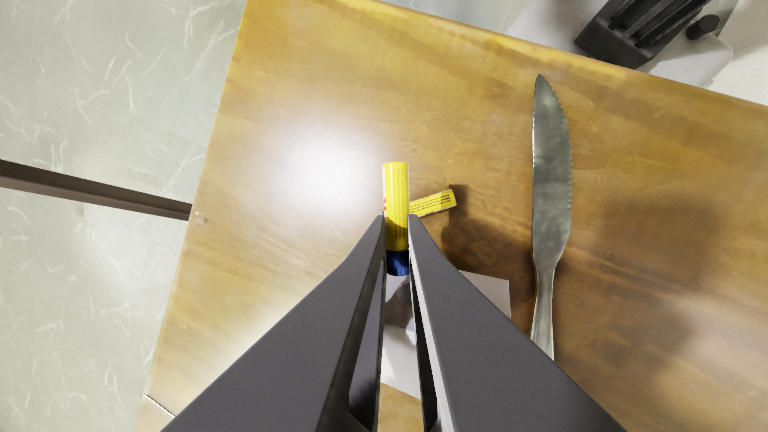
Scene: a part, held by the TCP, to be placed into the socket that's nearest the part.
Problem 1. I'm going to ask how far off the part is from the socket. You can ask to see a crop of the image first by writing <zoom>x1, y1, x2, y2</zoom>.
<zoom>300, 150, 490, 340</zoom>
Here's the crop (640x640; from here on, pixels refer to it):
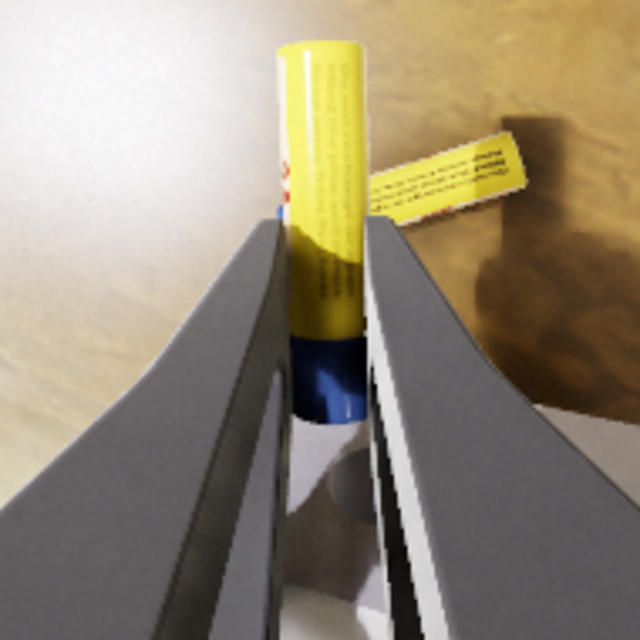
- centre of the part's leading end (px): [333, 419]
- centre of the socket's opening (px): [381, 483]
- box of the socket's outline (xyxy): [328, 446, 435, 526]
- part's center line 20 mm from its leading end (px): [328, 253]
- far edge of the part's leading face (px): [334, 405]
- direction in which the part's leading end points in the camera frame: [0.04, 1.00, 0.09]
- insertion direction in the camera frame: [0.06, 0.90, 0.44]
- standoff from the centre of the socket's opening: 11.1 mm
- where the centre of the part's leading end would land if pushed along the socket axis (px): [336, 487]
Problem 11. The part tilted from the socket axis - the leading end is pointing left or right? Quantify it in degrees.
0°
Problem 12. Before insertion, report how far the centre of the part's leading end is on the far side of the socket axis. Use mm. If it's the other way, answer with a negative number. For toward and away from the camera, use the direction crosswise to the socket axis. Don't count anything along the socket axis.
-0.7
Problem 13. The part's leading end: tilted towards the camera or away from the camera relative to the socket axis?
towards
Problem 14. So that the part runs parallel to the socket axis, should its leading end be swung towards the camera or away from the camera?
away
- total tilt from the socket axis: 21°
